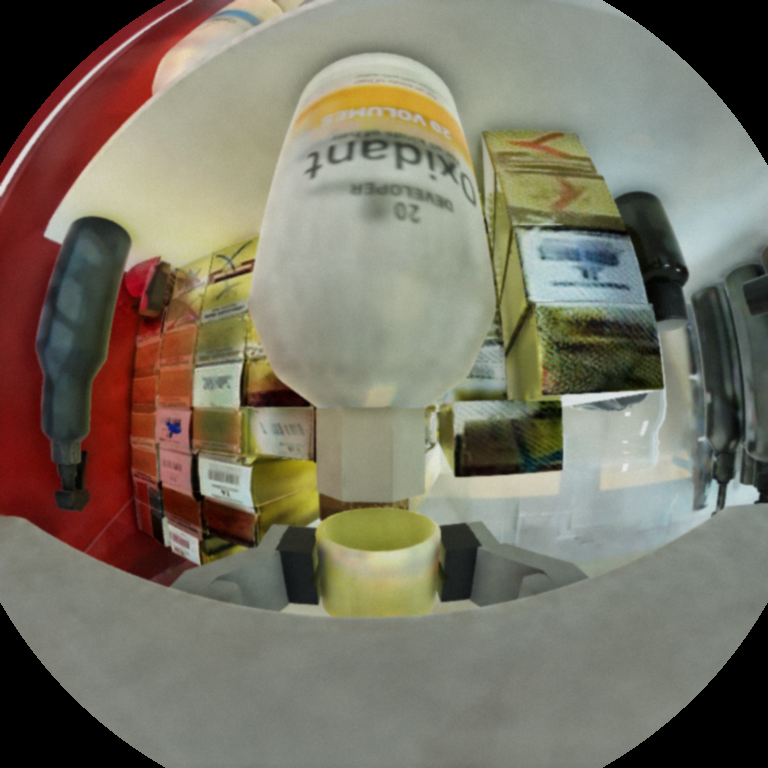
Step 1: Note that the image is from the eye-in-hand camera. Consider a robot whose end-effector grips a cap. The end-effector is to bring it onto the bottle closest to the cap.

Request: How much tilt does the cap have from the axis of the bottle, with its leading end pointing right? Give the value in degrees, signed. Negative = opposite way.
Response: 0

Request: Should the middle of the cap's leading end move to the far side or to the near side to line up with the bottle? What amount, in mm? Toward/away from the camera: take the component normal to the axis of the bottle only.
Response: near side, 2 mm

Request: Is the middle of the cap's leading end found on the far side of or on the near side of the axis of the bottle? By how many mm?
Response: far side, 2 mm

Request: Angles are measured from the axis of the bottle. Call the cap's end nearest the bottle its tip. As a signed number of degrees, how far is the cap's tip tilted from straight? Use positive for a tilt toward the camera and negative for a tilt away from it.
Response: +3°

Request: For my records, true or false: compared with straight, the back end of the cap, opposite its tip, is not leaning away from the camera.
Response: False

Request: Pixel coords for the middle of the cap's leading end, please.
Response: (378, 526)

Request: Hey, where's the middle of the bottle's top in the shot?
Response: (371, 488)

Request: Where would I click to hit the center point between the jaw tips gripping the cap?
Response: (377, 545)

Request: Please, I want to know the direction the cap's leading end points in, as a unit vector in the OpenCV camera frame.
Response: [0.00, -1.00, 0.07]

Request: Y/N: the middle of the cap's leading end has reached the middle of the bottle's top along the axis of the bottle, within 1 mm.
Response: no

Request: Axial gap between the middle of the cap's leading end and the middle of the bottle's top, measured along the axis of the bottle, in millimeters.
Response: 11 mm

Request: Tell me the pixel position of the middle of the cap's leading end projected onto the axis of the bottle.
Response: (372, 528)

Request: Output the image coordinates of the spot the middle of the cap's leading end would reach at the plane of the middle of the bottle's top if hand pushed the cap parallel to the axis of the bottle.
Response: (377, 487)
